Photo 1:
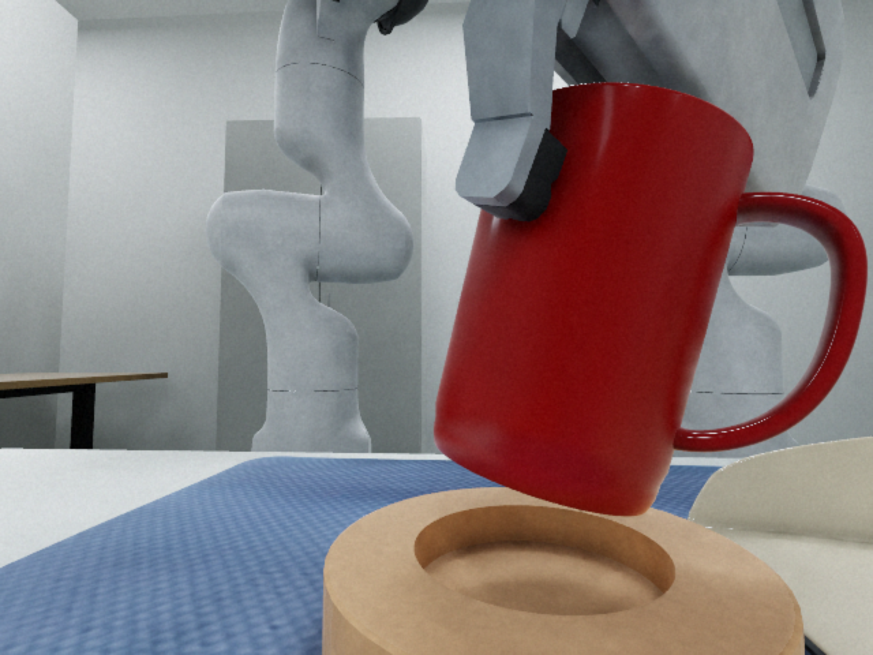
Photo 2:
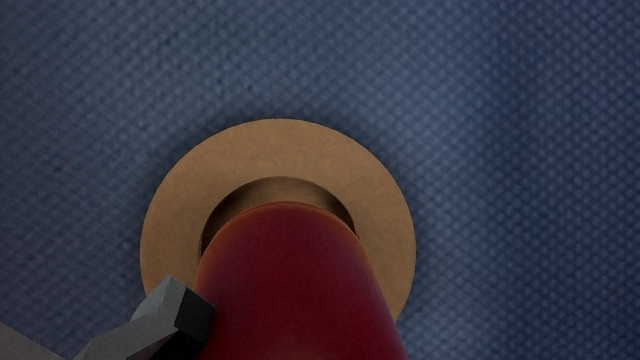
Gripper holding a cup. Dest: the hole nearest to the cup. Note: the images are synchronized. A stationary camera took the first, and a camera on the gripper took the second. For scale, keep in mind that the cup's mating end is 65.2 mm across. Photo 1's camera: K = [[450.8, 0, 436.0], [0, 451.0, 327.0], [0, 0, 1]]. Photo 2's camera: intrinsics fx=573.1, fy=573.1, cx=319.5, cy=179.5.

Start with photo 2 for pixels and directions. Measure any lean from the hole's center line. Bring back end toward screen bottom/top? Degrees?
Toward screen top, 14.8°
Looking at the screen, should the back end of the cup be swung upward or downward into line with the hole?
upward
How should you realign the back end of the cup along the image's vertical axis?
Tilt it up
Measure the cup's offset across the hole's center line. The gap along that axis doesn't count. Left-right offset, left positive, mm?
-1 mm
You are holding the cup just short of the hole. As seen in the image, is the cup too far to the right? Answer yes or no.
Yes
